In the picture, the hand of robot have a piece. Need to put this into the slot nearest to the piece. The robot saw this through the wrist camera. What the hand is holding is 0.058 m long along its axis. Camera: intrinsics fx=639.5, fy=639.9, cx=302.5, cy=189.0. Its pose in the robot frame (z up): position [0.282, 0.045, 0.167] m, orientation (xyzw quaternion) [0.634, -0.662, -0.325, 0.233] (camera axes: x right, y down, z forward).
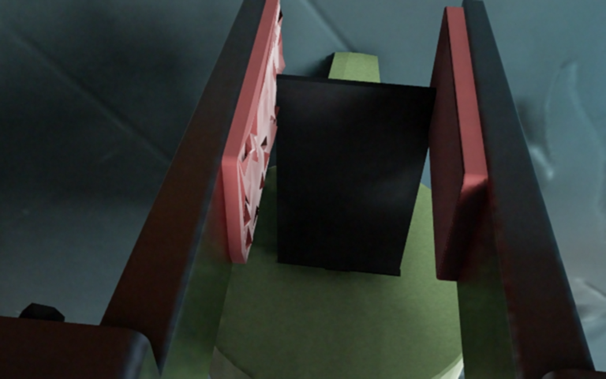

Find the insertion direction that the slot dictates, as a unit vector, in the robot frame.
[-0.99, 0.13, 0.00]
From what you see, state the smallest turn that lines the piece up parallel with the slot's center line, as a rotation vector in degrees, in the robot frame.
[0, 1, -1]
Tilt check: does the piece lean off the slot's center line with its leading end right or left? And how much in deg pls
right, 1°
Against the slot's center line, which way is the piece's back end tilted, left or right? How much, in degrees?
left, 1°
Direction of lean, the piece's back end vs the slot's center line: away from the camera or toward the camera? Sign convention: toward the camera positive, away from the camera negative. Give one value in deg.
1
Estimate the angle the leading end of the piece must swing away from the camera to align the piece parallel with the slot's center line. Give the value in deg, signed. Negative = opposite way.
-1
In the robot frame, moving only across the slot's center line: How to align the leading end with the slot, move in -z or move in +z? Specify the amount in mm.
-z, 2 mm
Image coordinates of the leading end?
(337, 268)
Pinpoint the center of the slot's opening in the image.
(338, 260)
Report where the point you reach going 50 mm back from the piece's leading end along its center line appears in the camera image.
(354, 111)
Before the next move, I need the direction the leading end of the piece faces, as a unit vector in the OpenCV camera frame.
[-0.02, 0.67, 0.74]
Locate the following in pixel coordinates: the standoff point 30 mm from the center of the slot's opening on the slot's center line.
(349, 174)
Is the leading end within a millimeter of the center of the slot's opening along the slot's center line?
yes
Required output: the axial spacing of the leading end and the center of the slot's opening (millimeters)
0 mm
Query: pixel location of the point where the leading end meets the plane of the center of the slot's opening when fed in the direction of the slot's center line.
(337, 268)
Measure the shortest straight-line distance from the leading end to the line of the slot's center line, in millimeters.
2 mm
